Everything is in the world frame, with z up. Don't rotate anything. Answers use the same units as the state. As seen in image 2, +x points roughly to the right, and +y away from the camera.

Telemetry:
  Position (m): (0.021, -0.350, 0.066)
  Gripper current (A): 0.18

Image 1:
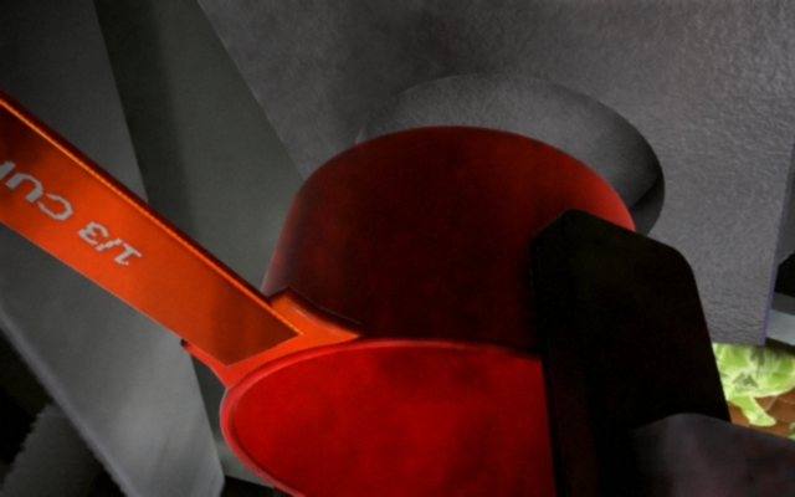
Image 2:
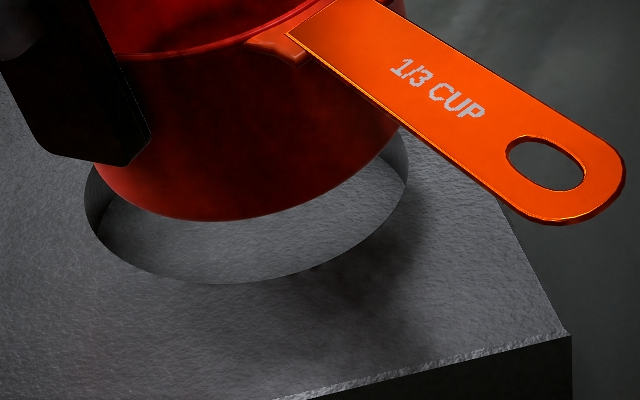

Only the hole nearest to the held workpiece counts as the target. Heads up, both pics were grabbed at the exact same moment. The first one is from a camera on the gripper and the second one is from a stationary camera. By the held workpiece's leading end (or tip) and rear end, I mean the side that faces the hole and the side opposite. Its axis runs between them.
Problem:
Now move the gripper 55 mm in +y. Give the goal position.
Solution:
(0.021, -0.295, 0.066)
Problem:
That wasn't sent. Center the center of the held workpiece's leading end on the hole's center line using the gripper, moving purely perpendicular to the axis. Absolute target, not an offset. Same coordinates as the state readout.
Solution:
(0.016, -0.337, 0.066)
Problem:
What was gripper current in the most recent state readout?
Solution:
0.18 A
